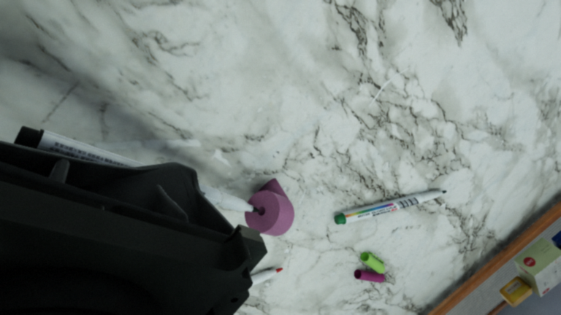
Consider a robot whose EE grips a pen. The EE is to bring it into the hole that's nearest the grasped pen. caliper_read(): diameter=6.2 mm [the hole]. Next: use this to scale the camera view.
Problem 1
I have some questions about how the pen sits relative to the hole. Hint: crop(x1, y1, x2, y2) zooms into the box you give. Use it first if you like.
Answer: crop(190, 160, 290, 260)
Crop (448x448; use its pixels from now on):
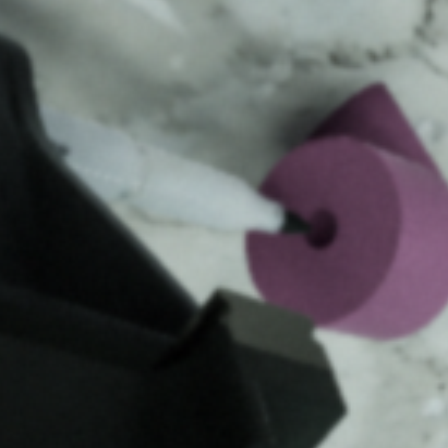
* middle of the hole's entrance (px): [320, 229]
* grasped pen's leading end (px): [309, 229]
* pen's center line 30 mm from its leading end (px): [151, 179]
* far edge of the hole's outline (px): [305, 224]
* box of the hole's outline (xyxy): [304, 209, 337, 249]
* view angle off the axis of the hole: 36°
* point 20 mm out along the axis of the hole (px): [242, 205]
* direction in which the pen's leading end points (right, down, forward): [0.70, 0.34, 0.63]
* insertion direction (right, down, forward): [0.52, 0.30, 0.80]
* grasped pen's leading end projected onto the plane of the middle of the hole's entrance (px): [319, 232]
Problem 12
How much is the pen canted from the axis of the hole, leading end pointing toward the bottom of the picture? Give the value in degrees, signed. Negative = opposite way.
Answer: +1
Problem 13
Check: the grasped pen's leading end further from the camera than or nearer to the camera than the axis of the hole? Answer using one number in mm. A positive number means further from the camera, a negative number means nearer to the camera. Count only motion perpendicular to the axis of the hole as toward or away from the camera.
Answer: 0.0
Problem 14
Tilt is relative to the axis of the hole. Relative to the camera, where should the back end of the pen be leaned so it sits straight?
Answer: Toward the camera
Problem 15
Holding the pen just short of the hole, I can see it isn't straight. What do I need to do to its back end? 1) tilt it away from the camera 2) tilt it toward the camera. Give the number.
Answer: 2
